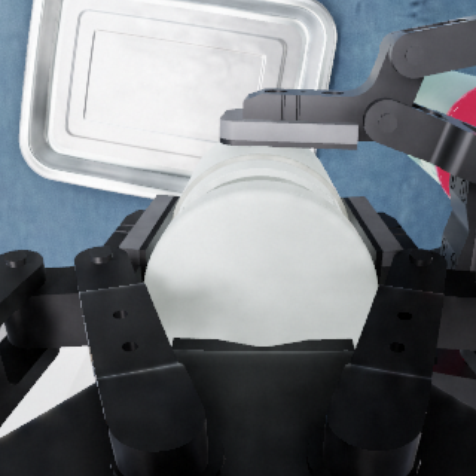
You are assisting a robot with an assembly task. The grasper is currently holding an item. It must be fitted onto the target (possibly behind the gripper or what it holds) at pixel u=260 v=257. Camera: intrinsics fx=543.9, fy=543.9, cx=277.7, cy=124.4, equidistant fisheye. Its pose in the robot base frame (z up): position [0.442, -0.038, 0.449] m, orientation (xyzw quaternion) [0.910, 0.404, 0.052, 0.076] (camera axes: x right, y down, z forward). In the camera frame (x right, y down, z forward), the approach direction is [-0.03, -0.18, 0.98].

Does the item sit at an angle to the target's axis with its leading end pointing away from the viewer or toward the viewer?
Away
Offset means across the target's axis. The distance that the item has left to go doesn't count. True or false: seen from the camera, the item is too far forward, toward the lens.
False
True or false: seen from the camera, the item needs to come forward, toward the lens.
True
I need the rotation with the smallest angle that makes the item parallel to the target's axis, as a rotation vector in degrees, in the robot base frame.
[3, 4, 0]
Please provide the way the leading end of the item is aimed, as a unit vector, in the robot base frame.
[0.06, -0.05, -1.00]
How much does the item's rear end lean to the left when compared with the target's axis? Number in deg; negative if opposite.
0.2
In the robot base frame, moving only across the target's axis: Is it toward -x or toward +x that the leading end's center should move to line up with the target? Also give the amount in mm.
-x, 4.2 mm
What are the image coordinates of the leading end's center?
(260, 288)
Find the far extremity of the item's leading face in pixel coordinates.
(261, 381)
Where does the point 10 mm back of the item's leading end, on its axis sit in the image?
(260, 305)
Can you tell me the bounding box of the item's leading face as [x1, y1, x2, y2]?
[150, 180, 370, 380]
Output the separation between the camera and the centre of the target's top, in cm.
13.4 cm
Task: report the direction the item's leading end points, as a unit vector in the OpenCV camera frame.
[-0.03, -0.10, 0.99]
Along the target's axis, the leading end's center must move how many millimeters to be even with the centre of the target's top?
5.4 mm
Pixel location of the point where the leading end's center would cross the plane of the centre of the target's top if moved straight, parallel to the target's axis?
(260, 278)
